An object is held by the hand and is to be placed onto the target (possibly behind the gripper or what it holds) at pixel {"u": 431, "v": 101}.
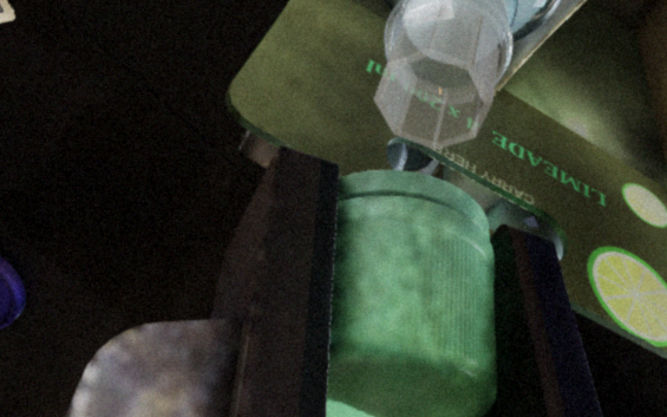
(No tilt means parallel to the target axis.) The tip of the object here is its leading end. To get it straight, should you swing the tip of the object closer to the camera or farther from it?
farther

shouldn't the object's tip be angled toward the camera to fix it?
no

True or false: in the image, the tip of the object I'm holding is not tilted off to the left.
False

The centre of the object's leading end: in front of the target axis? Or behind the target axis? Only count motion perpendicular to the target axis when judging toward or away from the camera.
In front

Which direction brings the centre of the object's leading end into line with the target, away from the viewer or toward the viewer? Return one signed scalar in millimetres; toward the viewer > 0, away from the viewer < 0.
-2
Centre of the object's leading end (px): (393, 229)
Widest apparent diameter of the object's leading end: 190 px
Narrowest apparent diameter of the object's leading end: 110 px
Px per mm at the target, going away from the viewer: 4.8
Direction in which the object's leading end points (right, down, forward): [0.05, -0.72, 0.70]
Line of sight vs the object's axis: 55°

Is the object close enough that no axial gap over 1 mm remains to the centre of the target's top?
No
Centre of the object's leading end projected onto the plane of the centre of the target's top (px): (431, 91)
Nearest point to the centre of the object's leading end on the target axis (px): (393, 240)
